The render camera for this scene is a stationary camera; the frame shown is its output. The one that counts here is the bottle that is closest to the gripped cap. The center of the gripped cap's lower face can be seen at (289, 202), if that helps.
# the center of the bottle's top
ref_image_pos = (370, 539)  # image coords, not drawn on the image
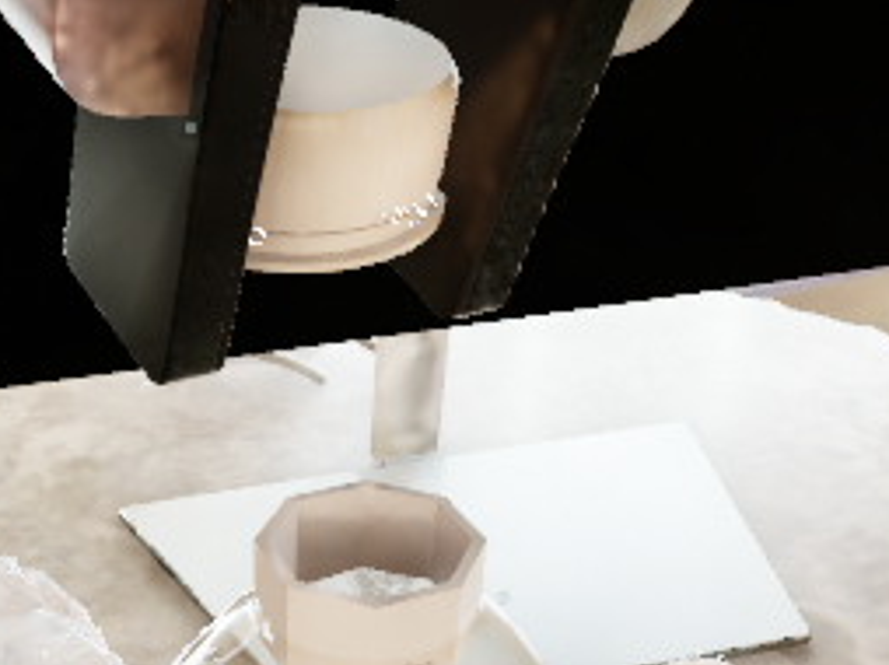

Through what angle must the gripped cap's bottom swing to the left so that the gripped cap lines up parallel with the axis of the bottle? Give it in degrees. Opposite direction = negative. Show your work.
Bottom at (289, 202)
10 mm back along its center line: (295, 99)
If it were straight, that would be at (290, 96)
The difference has a component of 5.2 px to the right
At about 10.7 px/mm, that's 5.2 / 10.7 = 0.5 mm
Its rear end leans asin(0.5 / 10) = 3° that way, so its bottom points to the left
Answer: -3
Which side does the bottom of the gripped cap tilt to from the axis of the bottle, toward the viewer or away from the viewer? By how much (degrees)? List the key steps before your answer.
If it were straight, the gripped cap would be seen about 70° from end-on
It's seen about 66° from end-on
Its rear end leans 70 - 66 = 4° toward the viewer, so its bottom points away from the viewer
Answer: 4° away
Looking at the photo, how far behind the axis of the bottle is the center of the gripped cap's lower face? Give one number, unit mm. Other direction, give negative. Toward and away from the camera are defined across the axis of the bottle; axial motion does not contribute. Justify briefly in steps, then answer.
Bottom at (289, 202), bottle at (370, 539)
Gap along the axis ≈ 32.5 mm
Pushed straight on, it lands at (288, 488)
Its miss has a component of 49.1 px away from the viewer
Scale that way ≈ 4.85 px/mm
Offset = 49.1 / 4.85 = 10.1 mm
Answer: 10.1
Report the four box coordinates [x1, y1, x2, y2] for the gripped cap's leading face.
[135, 140, 443, 275]
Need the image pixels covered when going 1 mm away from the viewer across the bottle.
5.1
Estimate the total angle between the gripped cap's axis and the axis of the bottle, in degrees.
5
